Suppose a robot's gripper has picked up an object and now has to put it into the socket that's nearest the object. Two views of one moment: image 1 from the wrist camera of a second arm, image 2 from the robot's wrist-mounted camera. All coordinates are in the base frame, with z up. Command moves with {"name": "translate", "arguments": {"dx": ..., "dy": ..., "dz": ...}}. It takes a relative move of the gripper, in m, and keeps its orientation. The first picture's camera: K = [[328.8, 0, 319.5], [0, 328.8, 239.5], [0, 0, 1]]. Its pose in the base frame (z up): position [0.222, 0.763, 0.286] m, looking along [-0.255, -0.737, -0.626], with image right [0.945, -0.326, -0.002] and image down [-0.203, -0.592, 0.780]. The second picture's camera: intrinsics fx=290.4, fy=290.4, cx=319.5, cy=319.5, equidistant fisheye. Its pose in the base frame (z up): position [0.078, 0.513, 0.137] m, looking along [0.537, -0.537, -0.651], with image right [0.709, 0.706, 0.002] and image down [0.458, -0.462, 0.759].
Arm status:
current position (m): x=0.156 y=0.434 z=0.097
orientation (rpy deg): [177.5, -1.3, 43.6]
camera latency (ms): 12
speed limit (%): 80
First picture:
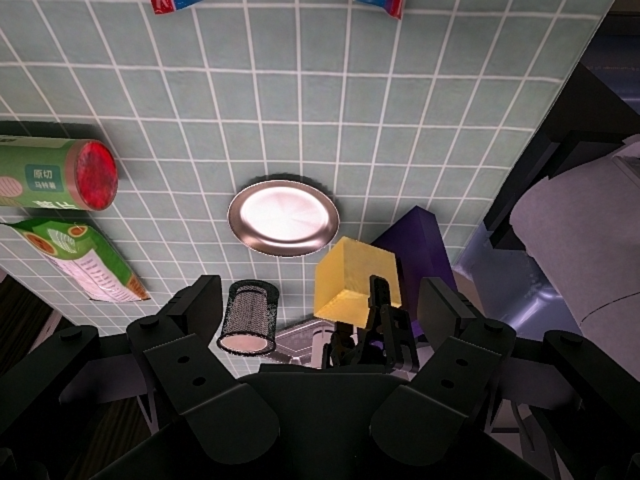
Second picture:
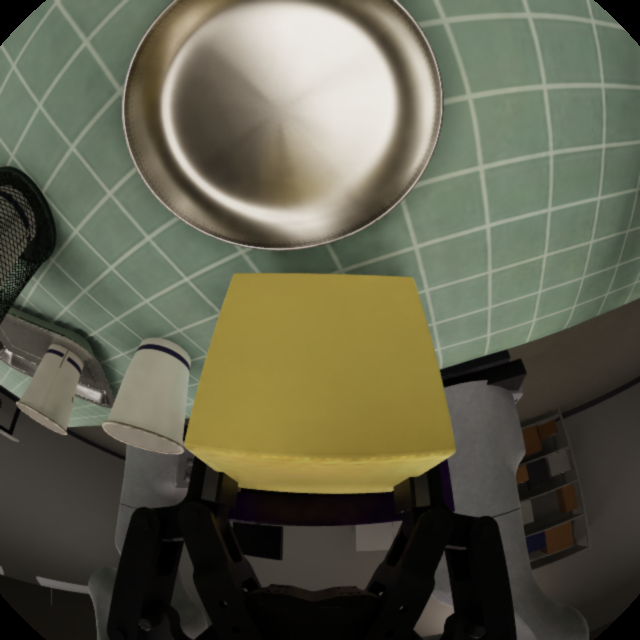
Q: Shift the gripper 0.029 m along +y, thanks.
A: {"name": "translate", "arguments": {"dx": 0.000, "dy": 0.029, "dz": 0.000}}
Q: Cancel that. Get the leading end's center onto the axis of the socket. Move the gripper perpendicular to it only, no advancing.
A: {"name": "translate", "arguments": {"dx": -0.002, "dy": -0.002, "dz": 0.000}}
